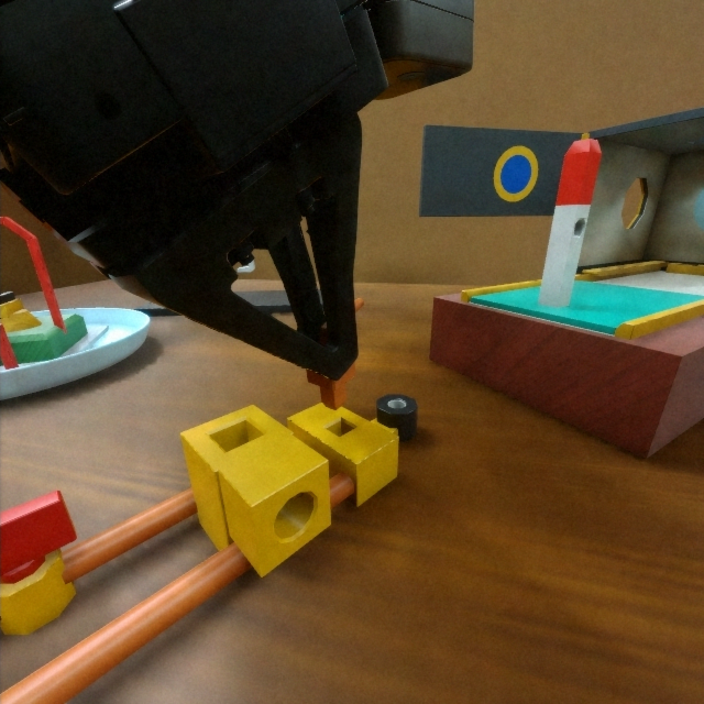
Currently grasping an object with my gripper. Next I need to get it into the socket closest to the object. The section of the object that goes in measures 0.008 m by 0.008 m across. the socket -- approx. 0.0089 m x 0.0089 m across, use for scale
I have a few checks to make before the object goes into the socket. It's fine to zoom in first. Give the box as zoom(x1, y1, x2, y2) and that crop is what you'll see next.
zoom(290, 350, 410, 470)
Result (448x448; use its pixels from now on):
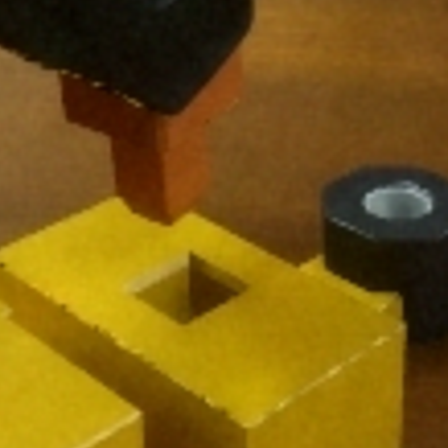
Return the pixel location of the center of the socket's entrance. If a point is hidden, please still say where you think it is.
(186, 287)
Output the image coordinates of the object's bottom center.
(166, 209)
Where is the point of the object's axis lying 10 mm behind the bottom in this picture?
(158, 135)
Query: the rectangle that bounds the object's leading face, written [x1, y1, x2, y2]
[125, 187, 207, 233]
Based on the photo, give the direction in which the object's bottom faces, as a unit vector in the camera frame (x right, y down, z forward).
[0.07, 0.91, 0.41]
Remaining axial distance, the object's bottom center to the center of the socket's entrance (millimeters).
6.1 mm
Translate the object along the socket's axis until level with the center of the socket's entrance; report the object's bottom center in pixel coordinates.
(167, 255)
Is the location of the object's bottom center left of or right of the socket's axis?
Left
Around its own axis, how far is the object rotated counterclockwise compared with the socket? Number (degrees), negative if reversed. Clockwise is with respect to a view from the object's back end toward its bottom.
+9.0
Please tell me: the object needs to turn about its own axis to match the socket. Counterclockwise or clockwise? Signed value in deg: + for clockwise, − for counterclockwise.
+9.0
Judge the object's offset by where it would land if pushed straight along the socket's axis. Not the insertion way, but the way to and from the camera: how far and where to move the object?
6.9 mm closer to the camera
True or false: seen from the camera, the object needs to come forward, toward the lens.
True
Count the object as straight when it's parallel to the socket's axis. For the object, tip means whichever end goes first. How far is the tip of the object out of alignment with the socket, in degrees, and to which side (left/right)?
3.8 degrees, right
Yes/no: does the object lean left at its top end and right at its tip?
yes
